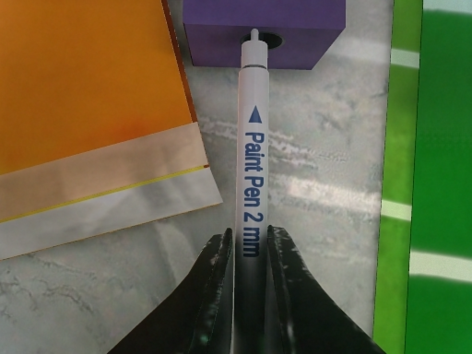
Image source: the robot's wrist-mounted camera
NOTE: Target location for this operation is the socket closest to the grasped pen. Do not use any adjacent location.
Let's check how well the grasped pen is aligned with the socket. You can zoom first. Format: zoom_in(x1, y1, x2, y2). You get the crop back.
zoom_in(190, 0, 340, 150)
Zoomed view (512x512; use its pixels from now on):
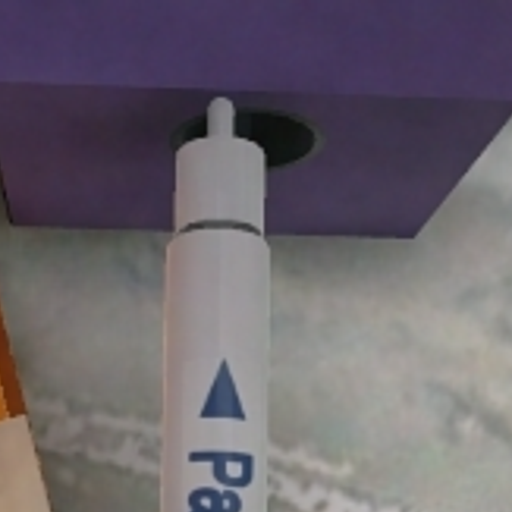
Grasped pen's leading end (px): [221, 99]
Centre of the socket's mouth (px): [247, 143]
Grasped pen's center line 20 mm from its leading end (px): [217, 313]
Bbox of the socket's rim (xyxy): [179, 113, 315, 169]
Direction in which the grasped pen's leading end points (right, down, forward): [0.02, -0.99, 0.10]
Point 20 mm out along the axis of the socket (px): [244, 341]
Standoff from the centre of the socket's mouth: 0.9 mm
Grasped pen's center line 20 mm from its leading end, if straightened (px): [218, 318]
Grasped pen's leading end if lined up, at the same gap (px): [247, 152]
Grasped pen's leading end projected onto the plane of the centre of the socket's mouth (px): [221, 89]
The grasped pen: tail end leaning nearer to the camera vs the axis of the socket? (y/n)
Yes
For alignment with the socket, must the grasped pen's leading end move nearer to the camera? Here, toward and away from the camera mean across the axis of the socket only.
No
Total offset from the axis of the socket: 12.1 mm
